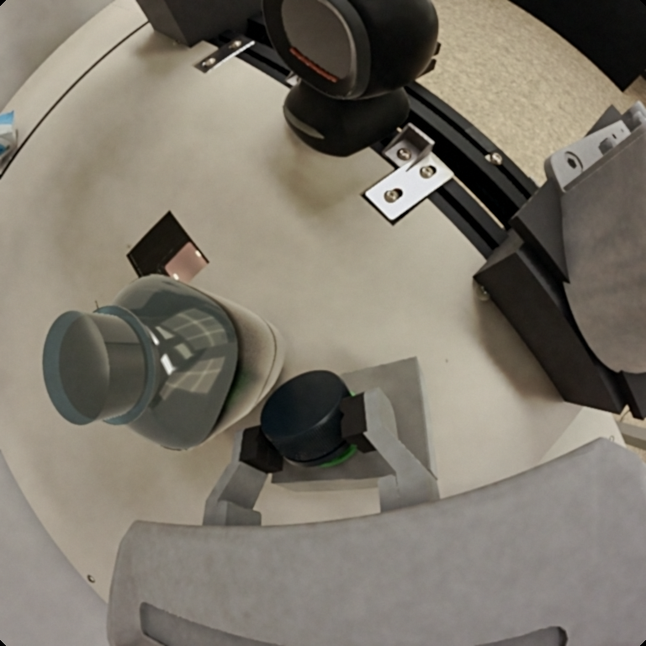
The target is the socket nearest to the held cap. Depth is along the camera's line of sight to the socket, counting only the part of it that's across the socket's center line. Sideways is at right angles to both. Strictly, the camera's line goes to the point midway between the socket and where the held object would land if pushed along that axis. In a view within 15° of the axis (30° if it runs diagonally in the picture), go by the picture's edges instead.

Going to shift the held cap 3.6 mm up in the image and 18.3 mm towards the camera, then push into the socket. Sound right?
Not yet. That move goes the wrong way. Tilt the held cap's back end 12° down in the image and 14° towards the camera, pivoting on its leading end. Shift the held cap 3.6 mm up in the image and 18.3 mm away from the camera. Then slide it straight in.
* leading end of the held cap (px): x=319, y=429
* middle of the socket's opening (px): x=326, y=425
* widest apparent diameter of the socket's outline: 78 px
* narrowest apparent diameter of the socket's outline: 65 px
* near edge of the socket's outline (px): x=354, y=447
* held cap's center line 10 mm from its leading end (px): x=309, y=414
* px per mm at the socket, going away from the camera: 1.5
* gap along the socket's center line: 30.0 mm
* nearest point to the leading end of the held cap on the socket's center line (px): x=299, y=403
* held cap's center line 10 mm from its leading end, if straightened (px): x=309, y=421
